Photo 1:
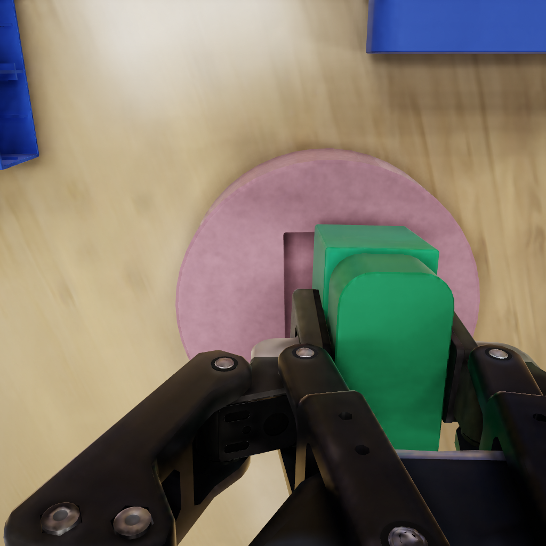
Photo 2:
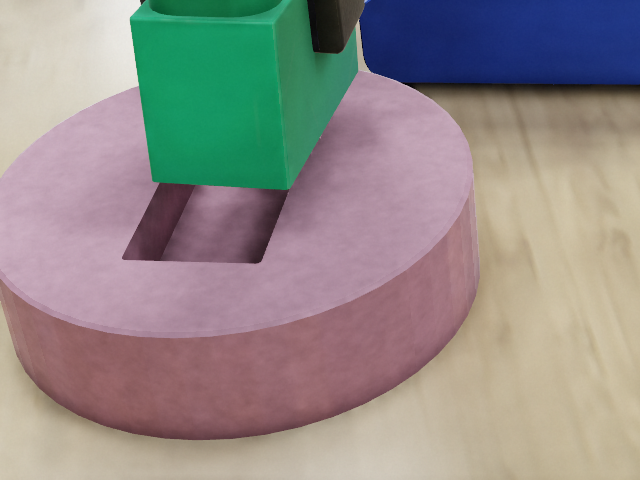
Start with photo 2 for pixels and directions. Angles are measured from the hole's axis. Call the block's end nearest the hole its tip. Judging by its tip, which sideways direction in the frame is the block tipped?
Left
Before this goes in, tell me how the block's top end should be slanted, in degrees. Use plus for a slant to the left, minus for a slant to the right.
+3°
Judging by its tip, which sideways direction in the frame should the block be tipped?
Right
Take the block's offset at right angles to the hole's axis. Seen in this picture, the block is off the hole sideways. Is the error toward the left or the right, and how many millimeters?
Toward the right, 10 mm
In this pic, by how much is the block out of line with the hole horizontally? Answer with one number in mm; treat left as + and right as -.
-10 mm
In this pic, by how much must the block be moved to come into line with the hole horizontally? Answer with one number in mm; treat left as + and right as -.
+10 mm
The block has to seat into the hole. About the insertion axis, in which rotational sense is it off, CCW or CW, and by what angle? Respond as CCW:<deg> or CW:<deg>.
CW:3
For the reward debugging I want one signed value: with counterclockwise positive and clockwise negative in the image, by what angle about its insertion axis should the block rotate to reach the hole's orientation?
3°
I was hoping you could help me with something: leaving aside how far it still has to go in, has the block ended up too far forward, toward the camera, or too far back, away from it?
back
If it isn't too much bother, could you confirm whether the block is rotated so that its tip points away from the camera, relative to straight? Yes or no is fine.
No
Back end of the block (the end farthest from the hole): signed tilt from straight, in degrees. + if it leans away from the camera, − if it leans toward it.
5°
